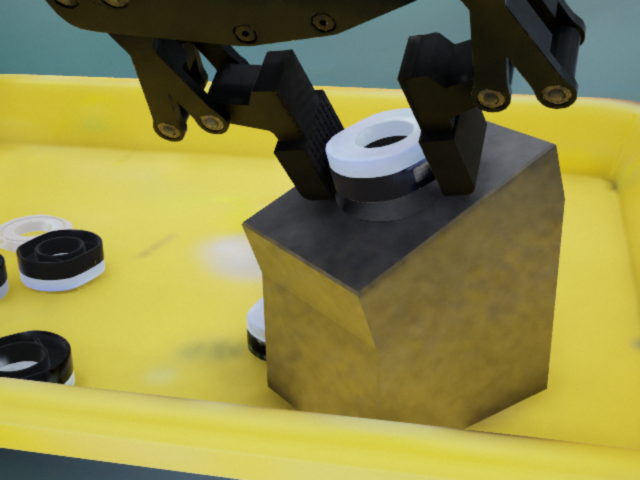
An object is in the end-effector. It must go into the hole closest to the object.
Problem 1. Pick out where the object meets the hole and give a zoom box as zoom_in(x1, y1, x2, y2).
zoom_in(170, 30, 450, 310)
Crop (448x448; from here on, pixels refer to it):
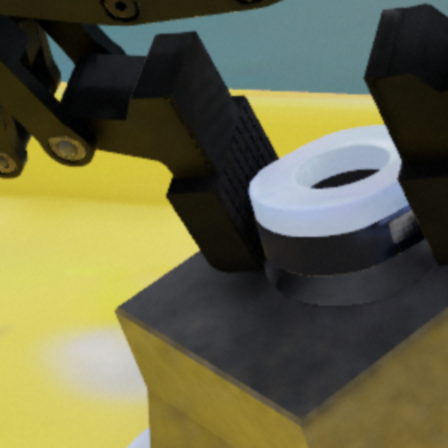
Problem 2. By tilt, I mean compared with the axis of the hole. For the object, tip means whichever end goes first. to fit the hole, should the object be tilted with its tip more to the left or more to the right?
right
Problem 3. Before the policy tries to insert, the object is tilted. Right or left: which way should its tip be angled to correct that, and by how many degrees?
Right, 2 degrees
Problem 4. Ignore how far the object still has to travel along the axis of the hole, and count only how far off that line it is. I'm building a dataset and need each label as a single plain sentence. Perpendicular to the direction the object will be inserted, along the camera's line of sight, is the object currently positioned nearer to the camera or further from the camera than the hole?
It is positioned nearer to the camera.
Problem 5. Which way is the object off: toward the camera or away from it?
Toward the camera, 2.0 mm.
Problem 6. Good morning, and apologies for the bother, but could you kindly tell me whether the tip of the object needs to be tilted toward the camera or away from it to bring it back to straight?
Away
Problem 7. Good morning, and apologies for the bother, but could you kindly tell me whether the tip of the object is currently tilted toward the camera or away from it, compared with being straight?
Toward
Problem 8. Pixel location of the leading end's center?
(357, 228)
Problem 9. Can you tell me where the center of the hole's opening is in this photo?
(365, 239)
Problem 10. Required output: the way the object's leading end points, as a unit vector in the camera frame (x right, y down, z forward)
[0.26, 0.85, 0.47]
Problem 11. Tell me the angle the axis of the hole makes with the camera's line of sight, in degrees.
57 deg
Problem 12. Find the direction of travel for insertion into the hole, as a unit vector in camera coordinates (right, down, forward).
[0.28, 0.76, 0.58]
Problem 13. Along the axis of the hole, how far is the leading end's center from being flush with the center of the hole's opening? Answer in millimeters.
3.5 mm
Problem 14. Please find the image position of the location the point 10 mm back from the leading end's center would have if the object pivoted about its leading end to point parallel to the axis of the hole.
(340, 170)
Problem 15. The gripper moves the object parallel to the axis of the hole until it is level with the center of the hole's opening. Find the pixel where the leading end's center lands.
(363, 248)
